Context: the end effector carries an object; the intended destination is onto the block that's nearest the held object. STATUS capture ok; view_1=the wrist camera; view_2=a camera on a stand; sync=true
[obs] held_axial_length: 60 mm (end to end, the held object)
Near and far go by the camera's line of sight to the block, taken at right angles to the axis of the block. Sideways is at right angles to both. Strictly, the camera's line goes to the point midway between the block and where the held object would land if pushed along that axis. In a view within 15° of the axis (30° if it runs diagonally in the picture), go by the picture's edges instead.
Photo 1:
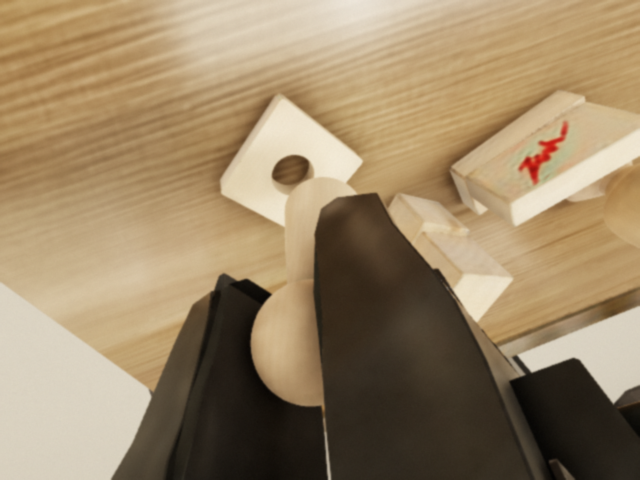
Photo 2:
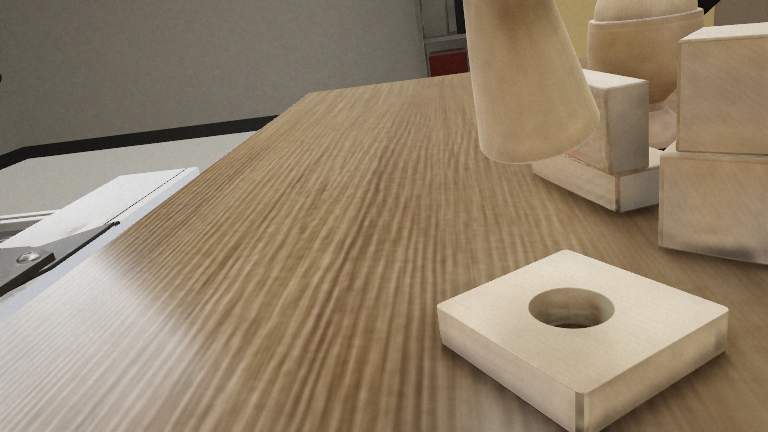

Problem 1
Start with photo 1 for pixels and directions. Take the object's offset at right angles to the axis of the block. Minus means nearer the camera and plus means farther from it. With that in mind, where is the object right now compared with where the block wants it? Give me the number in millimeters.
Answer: -4.6 mm

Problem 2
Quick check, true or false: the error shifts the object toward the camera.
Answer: True

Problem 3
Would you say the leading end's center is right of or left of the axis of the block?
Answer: Right

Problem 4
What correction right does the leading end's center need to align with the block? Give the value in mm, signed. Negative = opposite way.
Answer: -4.2

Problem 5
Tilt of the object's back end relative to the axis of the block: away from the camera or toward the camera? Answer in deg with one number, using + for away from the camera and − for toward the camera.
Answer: -13

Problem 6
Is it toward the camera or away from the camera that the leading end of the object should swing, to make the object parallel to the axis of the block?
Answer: Toward

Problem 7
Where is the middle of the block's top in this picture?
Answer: (293, 177)

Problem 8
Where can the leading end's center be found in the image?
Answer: (323, 214)

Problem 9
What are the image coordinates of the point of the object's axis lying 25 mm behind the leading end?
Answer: (319, 258)

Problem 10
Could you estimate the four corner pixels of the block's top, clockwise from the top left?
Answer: (282, 96), (364, 161), (301, 236), (218, 193)

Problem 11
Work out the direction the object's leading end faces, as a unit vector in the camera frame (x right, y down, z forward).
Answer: [0.05, -0.50, 0.87]

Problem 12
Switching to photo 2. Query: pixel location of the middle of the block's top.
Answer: (572, 306)

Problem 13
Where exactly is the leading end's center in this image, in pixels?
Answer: (538, 130)

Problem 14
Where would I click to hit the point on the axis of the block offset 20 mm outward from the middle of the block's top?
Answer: (569, 223)

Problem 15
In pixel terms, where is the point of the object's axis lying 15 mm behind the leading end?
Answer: (521, 64)

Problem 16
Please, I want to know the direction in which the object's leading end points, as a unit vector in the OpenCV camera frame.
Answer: [0.35, 0.77, 0.53]

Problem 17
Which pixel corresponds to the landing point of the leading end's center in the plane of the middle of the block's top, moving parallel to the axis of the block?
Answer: (546, 300)

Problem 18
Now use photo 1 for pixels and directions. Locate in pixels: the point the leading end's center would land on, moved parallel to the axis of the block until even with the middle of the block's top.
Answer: (298, 163)

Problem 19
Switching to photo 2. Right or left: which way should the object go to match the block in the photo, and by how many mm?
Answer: Right, 5.5 mm

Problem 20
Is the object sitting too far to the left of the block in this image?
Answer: Yes
